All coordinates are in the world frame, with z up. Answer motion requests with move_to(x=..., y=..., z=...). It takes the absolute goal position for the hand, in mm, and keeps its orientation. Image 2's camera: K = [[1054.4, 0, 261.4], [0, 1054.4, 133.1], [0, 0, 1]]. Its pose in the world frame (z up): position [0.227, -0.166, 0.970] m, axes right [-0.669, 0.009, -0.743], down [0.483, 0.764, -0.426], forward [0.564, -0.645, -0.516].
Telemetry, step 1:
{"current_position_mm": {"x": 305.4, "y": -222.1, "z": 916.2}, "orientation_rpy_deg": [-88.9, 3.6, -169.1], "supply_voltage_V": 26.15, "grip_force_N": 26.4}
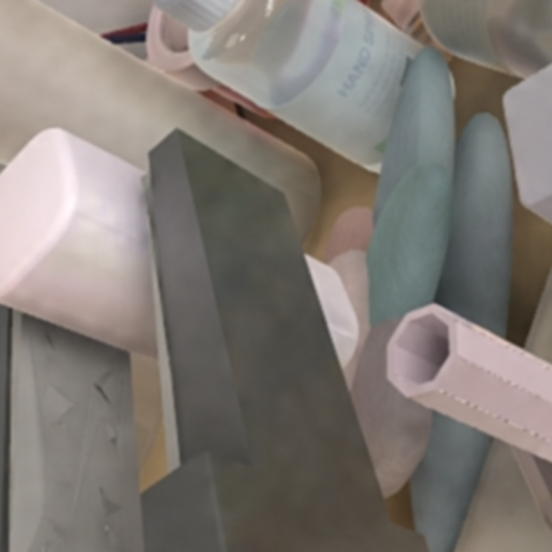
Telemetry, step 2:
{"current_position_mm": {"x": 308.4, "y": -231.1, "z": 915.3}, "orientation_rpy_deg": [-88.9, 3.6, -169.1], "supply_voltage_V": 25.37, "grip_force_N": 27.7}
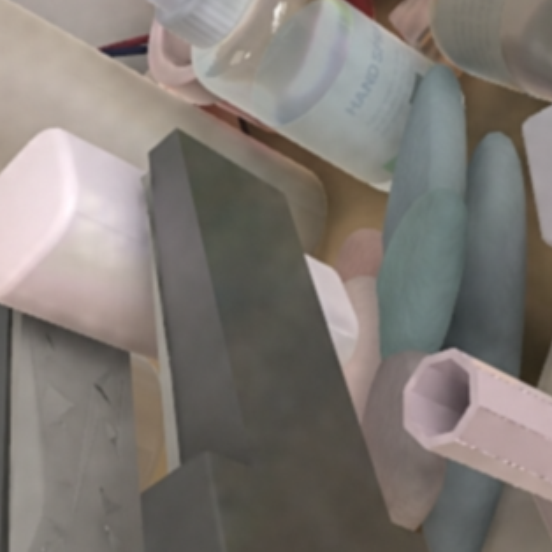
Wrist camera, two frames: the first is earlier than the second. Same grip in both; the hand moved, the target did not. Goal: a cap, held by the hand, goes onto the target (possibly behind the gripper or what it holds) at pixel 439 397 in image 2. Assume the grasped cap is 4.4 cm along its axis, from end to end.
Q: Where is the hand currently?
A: {"x": 308.4, "y": -231.1, "z": 915.3}
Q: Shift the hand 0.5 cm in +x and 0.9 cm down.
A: move_to(x=313.4, y=-231.1, z=906.3)
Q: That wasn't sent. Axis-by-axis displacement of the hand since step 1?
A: {"x": 3.0, "y": -9.0, "z": -0.9}
